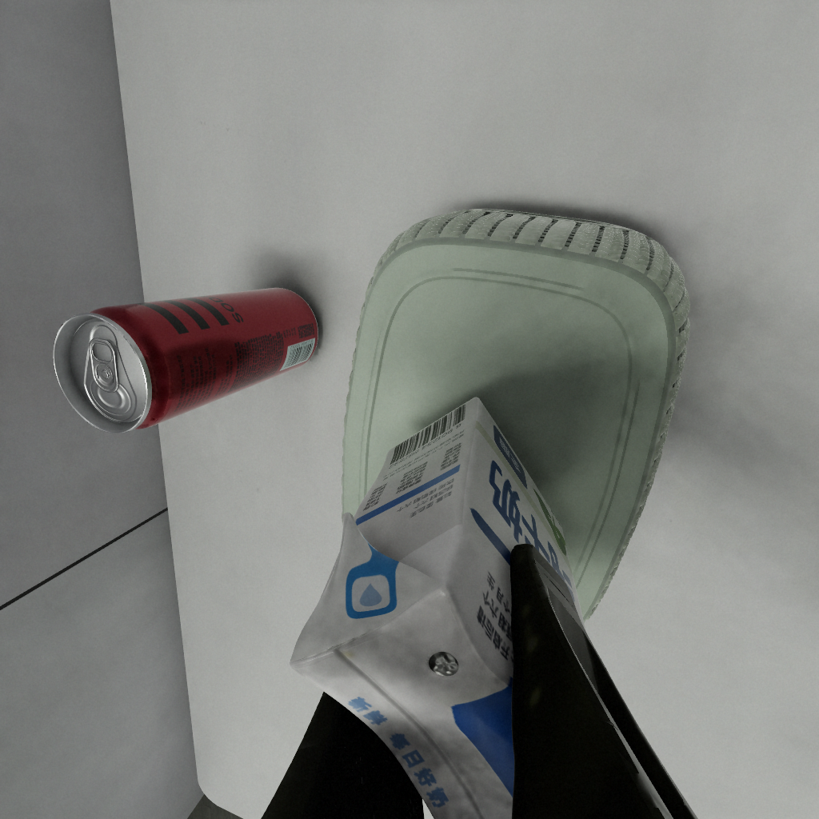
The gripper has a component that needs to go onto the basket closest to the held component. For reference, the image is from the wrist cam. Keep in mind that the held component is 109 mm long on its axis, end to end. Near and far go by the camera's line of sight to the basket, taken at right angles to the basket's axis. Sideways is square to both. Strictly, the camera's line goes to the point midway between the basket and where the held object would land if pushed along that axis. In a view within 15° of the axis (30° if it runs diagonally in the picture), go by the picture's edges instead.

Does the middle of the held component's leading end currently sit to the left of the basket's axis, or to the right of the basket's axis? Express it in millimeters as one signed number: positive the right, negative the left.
2

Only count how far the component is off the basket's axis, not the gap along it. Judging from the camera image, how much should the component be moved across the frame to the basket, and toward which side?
2 mm toward the left

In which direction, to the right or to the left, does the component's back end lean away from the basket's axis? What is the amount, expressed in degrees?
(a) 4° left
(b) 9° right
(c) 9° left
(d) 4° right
b
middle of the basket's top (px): (477,465)
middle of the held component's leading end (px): (474,485)
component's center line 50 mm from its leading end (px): (466,564)
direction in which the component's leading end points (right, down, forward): [0.17, -0.34, 0.92]
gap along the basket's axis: 16 mm
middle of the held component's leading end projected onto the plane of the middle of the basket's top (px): (482,468)
